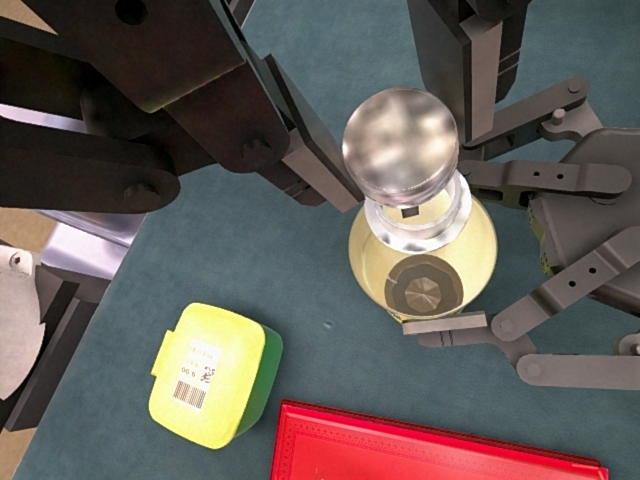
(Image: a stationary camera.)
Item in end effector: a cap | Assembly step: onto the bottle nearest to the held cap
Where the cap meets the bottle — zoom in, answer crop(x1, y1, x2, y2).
crop(300, 60, 520, 280)
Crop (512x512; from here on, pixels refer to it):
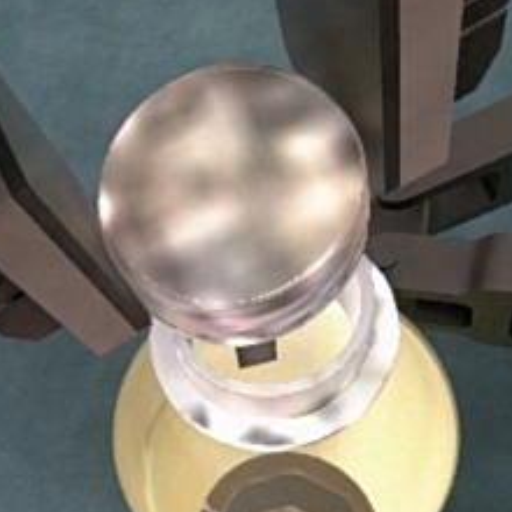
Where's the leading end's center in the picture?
(237, 225)
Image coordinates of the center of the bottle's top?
(267, 298)
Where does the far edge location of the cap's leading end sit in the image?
(221, 110)
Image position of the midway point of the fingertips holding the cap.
(212, 169)
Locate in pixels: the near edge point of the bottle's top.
(280, 396)
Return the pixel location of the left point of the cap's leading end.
(118, 248)
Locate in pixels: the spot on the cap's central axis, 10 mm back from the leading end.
(227, 194)
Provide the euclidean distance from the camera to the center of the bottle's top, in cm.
11.3 cm
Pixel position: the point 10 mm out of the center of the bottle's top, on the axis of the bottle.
(263, 263)
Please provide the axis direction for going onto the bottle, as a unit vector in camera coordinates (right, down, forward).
[0.27, 0.27, 0.92]
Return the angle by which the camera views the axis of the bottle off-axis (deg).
23°
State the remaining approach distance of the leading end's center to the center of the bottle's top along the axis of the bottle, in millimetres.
10 mm
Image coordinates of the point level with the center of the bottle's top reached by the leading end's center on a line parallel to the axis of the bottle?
(243, 262)
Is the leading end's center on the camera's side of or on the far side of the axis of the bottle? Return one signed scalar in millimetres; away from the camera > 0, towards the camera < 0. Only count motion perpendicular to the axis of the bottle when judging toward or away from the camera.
5
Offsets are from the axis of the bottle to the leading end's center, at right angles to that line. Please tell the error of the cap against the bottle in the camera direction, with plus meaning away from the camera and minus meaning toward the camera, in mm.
+5 mm
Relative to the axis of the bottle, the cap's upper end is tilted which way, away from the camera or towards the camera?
towards
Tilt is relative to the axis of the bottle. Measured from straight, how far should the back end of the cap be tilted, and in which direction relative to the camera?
9°, away from the camera
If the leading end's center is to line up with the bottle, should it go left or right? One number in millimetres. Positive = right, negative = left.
2
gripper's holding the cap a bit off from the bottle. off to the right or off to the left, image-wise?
to the left
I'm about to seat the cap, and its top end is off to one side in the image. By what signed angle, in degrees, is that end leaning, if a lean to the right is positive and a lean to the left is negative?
-3°
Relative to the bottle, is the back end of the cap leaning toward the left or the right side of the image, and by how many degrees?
Toward the left side, 3 degrees
